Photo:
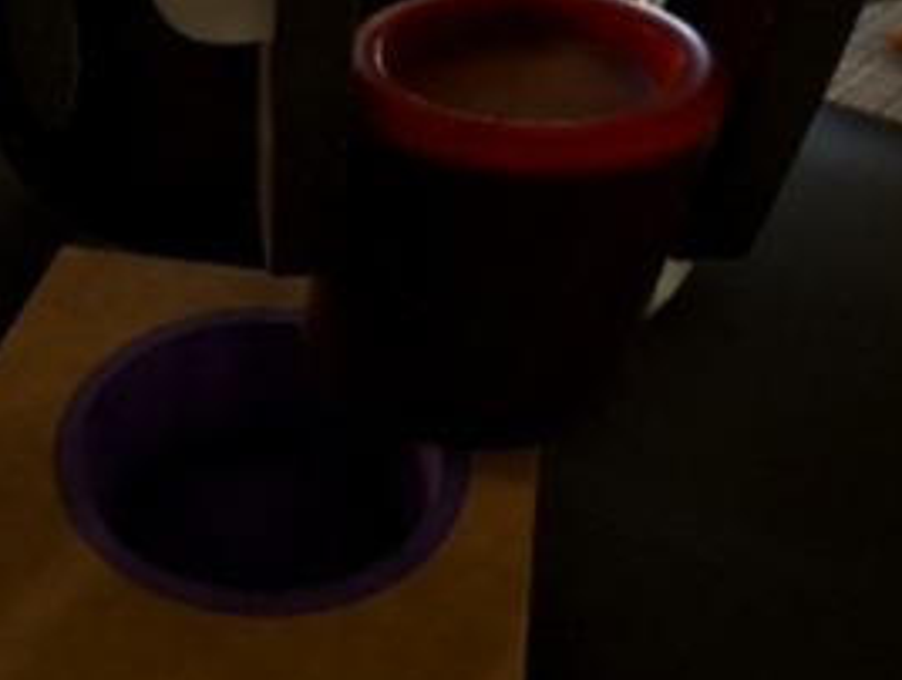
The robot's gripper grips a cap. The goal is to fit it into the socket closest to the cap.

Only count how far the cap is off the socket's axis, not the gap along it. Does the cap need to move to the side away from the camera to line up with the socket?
No
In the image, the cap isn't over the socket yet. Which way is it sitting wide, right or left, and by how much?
Right, 22.4 mm
